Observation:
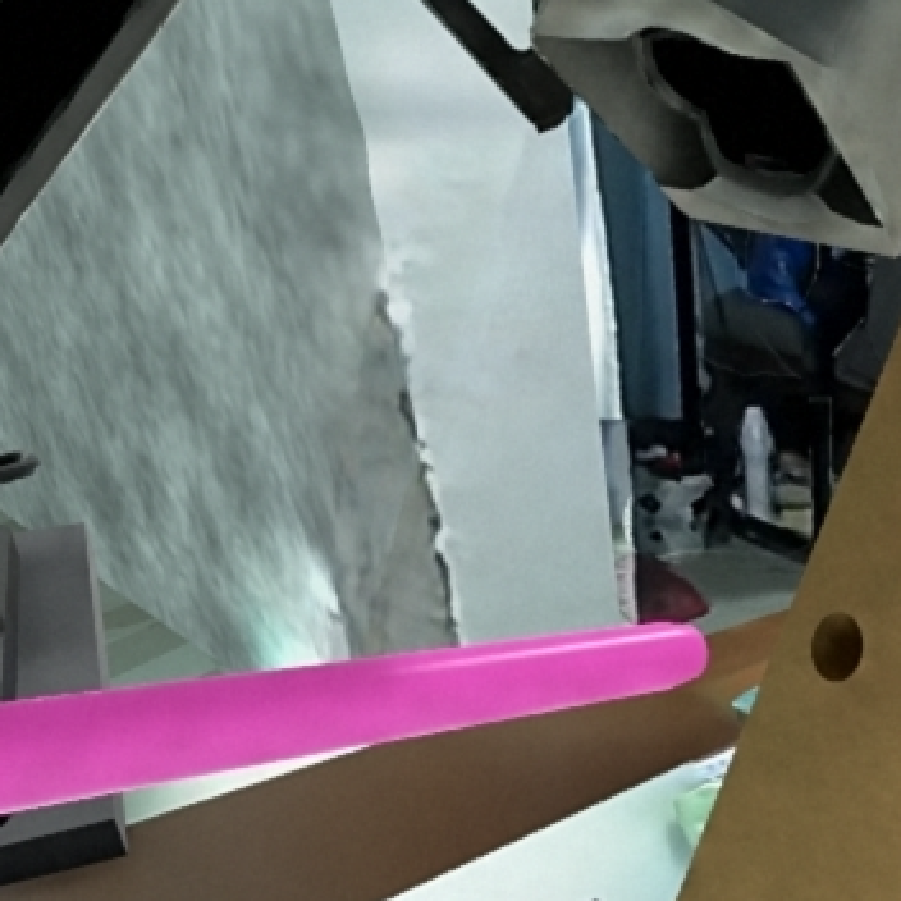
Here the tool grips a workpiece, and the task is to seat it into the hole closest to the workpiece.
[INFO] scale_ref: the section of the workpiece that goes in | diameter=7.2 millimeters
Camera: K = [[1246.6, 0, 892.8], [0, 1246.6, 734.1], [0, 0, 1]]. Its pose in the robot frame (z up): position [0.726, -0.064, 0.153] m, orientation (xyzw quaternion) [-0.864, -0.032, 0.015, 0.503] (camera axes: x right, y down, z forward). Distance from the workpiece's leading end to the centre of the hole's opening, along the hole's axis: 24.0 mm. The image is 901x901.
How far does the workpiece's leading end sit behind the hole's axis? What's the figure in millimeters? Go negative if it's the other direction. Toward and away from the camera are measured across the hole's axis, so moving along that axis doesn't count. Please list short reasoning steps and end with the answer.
Leading end at (686, 651), hole at (836, 647)
Gap along the axis ≈ 24.0 mm
Pushed straight in, it lands at (833, 665)
Its miss has a component of 1.3 px away from the viewer
Scale that way ≈ 5.91 px/mm
Offset = 1.3 / 5.91 = 0.2 mm
So: +0.2

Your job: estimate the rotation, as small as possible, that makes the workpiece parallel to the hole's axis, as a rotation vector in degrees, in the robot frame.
[-8, 2, -9]

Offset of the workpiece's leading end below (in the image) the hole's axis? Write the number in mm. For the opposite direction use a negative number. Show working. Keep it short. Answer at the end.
Leading end at (686, 651), hole at (836, 647)
Gap along the axis ≈ 24.0 mm
Pushed straight in, it lands at (833, 665)
Its miss has a component of 19.0 px toward the bottom of the picture
Scale that way ≈ 8.01 px/mm
Offset = 19.0 / 8.01 = 2.4 mm
So: +2.4

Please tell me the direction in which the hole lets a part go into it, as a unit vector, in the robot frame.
[0.59, 0.70, -0.40]

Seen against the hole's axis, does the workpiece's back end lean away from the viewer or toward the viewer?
toward

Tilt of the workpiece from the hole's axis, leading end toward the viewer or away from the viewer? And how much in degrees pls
away, 8°

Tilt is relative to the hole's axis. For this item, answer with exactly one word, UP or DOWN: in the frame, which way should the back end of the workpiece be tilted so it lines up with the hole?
UP

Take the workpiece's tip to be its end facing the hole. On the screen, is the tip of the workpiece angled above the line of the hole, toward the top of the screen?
Yes
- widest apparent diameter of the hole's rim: 71 px
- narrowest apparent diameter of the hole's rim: 52 px
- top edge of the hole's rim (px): (840, 612)
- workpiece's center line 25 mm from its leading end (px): (508, 679)
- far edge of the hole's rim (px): (811, 644)
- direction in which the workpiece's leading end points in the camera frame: [0.53, -0.16, 0.83]
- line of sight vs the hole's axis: 42°
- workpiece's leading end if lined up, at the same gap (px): (690, 630)
